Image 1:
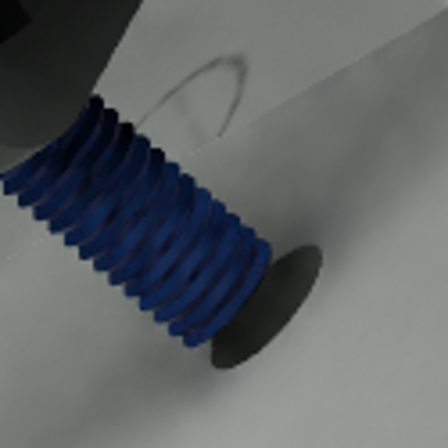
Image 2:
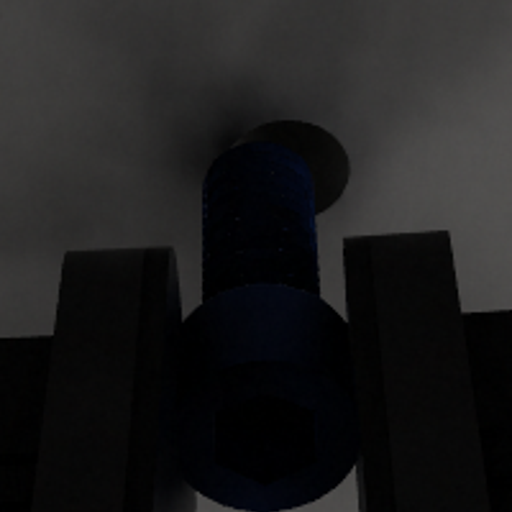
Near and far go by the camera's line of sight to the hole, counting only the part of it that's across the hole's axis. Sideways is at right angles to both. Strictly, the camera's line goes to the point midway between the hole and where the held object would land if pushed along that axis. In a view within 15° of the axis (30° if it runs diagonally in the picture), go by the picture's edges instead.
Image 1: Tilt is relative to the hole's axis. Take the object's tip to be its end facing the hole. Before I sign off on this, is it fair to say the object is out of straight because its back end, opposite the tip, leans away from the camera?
Yes

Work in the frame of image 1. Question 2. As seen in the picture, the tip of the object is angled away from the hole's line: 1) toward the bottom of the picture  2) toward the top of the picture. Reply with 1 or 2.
1

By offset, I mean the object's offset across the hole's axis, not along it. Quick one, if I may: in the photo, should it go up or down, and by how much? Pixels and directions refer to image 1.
Up, 0.9 mm

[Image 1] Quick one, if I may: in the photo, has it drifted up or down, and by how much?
Down, 0.9 mm

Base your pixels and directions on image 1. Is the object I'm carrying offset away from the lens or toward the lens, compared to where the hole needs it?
It's offset away from the lens.

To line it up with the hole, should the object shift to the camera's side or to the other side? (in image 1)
the camera's side

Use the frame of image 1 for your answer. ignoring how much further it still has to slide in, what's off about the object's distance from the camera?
it's too far
